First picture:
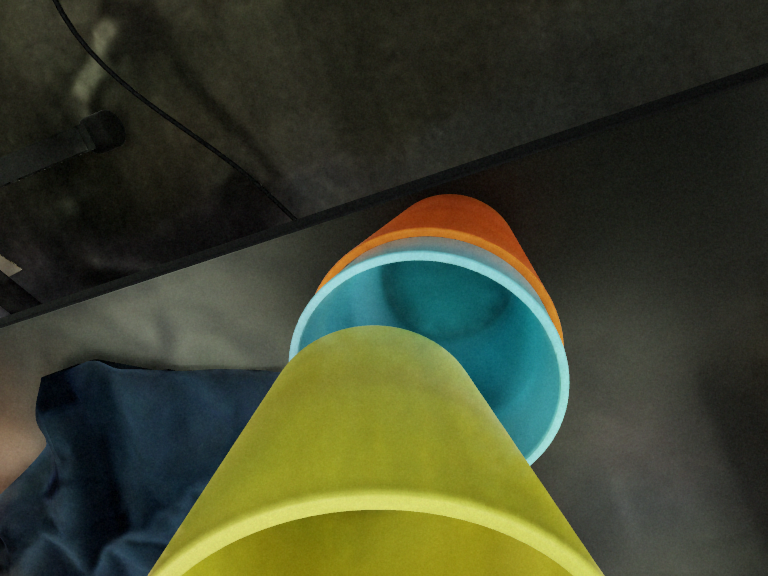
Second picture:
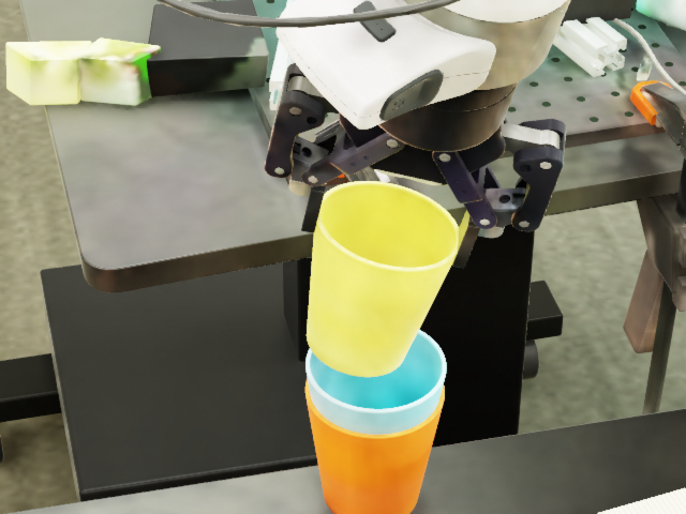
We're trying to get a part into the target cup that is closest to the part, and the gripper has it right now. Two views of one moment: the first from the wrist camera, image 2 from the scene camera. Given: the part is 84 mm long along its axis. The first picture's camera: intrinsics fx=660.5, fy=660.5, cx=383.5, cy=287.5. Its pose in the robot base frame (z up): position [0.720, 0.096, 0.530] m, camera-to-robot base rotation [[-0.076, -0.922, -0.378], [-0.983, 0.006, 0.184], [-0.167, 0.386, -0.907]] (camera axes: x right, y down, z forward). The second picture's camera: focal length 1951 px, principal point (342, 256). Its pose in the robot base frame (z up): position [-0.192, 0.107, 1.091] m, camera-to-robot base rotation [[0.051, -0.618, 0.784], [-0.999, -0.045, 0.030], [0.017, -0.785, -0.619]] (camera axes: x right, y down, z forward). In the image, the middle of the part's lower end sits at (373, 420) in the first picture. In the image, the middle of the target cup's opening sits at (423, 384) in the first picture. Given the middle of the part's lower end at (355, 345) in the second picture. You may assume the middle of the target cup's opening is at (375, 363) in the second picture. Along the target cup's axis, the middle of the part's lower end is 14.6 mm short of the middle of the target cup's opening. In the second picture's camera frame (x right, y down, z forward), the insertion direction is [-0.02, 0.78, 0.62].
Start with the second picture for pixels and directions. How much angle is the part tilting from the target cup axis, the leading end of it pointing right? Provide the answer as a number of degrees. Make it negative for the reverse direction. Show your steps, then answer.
Leading end at (355, 345)
50 mm back along its center line: (374, 274)
If it were straight, that would be at (357, 275)
The difference has a component of 17.7 px right
At about 1.87 px/mm, that's 17.7 / 1.87 = 9.5 mm
Its back end leans asin(9.5 / 50) = 11° that way, so its leading end points left
Answer: -11
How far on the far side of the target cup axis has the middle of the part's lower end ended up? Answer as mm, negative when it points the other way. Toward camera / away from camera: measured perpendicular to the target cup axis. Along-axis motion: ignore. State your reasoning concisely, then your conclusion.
The second picture: leading end at (355, 345), target cup at (375, 363)
The first picture: leading end at (373, 420), target cup at (423, 384)
Let g be the gap along the axis, d the offset away from the second picture's camera, and s the offset to the right in the second picture
s ≈ -11.8 mm
In the second picture it looks 9.5 mm out along the axis: 0.75 g + 0.66 d = 9.5
In the first picture it looks 12.1 mm out along the axis: 0.53 g - 0.82 d - 0.22 s = 12.1
Solving: g = 14.6 mm, d = -2.2 mm
Answer: -2.2
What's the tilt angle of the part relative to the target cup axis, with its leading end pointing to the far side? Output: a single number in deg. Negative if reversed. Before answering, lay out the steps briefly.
If it were straight, the part would be seen about 49° from end-on
It's seen about 52° from end-on
Its back end leans 52 - 49 = 3° to the far side, so its leading end points to the near side
Answer: -3
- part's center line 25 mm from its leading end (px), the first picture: (374, 477)
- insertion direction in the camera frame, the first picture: [0.17, -0.39, 0.91]
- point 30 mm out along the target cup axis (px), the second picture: (377, 322)
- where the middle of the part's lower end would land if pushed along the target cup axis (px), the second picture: (354, 365)
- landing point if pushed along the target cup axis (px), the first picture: (383, 391)
